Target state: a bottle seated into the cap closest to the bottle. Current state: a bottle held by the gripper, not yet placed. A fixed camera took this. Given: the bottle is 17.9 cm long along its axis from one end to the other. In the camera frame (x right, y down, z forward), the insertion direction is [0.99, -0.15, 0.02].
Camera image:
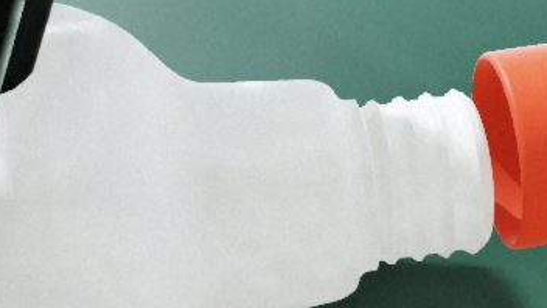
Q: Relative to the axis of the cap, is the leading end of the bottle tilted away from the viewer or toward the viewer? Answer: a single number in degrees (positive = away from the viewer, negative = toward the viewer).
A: 1
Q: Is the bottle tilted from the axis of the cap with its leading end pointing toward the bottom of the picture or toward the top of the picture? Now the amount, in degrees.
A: down, 1°
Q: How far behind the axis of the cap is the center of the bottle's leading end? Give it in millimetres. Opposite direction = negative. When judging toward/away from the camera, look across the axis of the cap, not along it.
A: 1.1
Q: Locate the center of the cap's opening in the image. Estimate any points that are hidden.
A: [495, 152]
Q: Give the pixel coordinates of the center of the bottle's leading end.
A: [474, 170]
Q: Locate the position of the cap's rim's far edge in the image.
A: [476, 155]
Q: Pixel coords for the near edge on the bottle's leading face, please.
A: [494, 168]
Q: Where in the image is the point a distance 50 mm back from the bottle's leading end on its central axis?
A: [136, 214]
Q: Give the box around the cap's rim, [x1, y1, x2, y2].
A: [473, 61, 521, 242]
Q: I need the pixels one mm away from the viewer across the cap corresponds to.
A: 1.5
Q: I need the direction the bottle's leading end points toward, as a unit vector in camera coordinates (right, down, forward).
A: [0.99, -0.13, 0.03]
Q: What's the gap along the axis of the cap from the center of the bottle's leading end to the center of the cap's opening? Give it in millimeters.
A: 3.2 mm
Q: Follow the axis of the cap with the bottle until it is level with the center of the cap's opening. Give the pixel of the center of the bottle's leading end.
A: [496, 167]
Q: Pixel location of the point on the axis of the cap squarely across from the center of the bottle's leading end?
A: [474, 155]
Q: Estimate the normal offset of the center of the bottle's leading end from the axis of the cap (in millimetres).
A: 2.5 mm
